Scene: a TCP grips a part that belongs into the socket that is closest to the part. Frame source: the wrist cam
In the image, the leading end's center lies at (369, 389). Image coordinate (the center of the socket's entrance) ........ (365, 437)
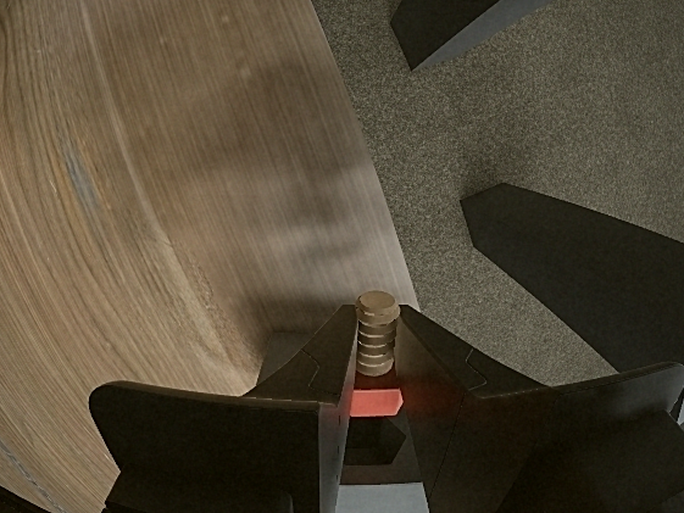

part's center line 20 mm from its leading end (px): (374, 342)
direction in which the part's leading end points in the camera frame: [-0.01, 0.93, 0.37]
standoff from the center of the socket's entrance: 0.0256 m
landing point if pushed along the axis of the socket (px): (363, 441)

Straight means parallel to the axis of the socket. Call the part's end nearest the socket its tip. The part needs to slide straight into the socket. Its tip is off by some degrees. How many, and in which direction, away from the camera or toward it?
7.2 degrees, away from the camera.

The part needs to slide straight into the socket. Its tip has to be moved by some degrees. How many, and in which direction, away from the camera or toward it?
7.2 degrees, toward the camera.

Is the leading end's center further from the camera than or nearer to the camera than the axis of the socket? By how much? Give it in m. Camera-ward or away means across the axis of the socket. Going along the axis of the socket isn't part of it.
nearer, 0.0022 m

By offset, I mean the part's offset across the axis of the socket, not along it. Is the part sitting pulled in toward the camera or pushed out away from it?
Pulled in toward the camera, 2.2 mm.
